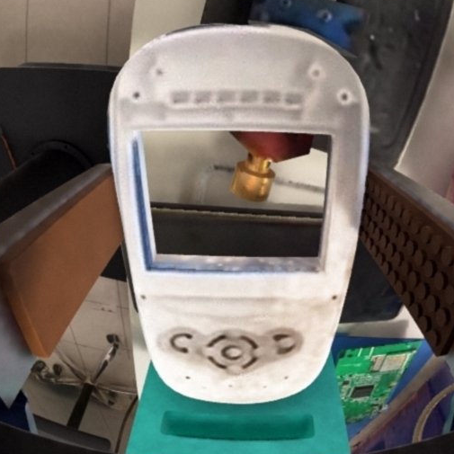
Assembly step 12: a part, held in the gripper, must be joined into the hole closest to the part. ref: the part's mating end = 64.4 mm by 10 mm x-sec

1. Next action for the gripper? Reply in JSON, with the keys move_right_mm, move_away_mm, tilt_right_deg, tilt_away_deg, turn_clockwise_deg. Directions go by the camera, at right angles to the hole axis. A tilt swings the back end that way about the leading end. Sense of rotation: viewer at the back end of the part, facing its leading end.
{"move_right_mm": -0.7, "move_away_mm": -7.4, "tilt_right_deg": -1, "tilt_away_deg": -7, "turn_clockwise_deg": 2}
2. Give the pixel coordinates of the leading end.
(239, 395)
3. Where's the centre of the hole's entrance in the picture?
(237, 427)
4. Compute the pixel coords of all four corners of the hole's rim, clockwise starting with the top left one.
(164, 410), (312, 413), (315, 438), (159, 434)
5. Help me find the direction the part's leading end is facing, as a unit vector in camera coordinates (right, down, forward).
[0.01, 0.94, 0.34]
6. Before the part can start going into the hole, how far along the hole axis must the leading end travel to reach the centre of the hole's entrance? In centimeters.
1.7 cm
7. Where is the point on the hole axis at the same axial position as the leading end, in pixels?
(237, 411)
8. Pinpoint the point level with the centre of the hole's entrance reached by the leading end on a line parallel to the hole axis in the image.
(239, 413)
